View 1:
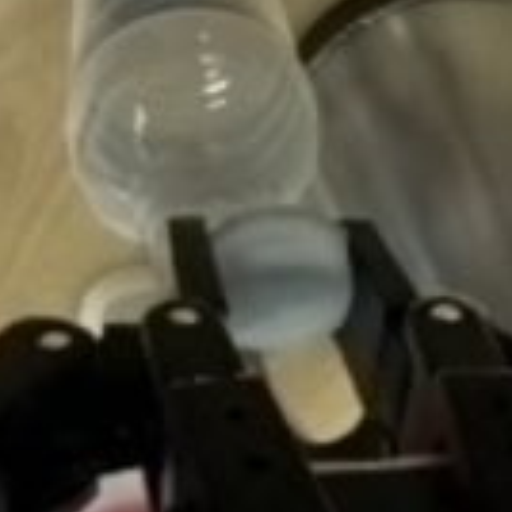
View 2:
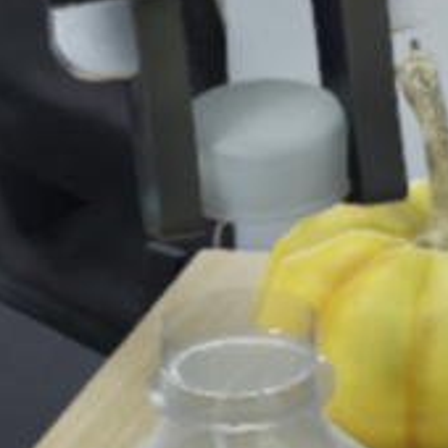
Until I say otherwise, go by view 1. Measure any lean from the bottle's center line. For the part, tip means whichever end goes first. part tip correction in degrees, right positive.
-3
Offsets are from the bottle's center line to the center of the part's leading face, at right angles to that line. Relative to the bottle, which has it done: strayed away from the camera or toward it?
toward
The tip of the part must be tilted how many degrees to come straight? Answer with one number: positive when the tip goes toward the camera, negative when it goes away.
-8°
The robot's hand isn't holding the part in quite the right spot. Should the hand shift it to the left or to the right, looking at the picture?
It should shift it to the left.
